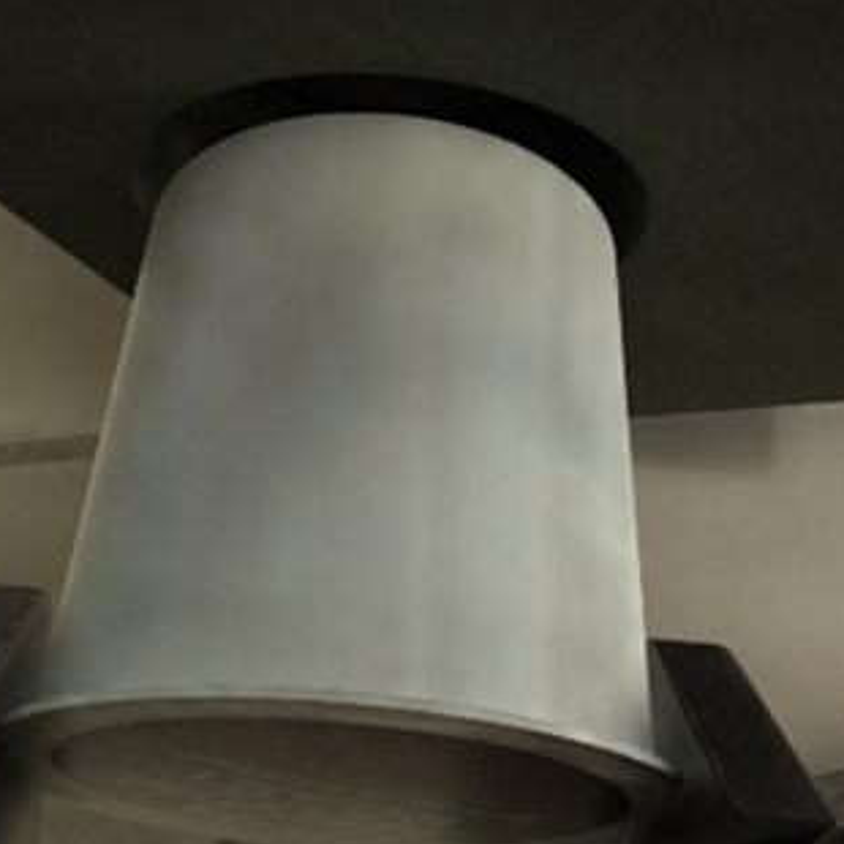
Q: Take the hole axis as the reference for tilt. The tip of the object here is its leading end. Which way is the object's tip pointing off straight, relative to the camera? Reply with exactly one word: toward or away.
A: away

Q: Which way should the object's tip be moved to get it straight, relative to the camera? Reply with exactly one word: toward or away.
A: toward
